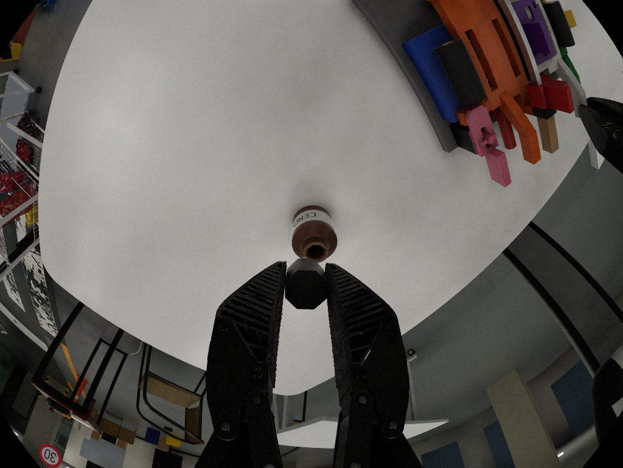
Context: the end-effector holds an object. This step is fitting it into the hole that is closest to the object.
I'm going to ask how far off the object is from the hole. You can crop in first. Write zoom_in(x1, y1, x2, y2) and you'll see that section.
zoom_in(250, 220, 350, 320)
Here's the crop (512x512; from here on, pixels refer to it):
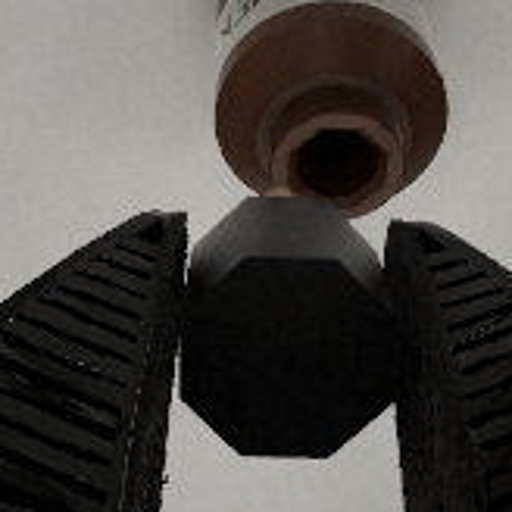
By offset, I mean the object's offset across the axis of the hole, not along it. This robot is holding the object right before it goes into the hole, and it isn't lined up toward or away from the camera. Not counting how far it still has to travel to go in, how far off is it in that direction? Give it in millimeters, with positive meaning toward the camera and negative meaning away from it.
+2.0 mm
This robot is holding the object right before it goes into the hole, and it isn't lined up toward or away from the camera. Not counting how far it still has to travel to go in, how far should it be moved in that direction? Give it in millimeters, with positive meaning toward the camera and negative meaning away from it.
-2.0 mm
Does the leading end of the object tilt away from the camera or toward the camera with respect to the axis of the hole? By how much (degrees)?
Away, 24°
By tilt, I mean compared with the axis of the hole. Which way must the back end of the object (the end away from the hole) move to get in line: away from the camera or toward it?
Away from the camera
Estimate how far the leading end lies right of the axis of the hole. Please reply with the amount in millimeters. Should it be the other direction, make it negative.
-9.7
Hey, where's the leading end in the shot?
(278, 199)
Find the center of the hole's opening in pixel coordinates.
(337, 169)
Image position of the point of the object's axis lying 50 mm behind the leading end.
(284, 301)
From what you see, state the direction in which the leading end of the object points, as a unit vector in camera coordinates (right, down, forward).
[-0.04, -0.14, 0.99]
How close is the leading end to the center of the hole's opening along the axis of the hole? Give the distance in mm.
9.3 mm
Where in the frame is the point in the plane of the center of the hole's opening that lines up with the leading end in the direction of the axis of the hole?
(277, 164)
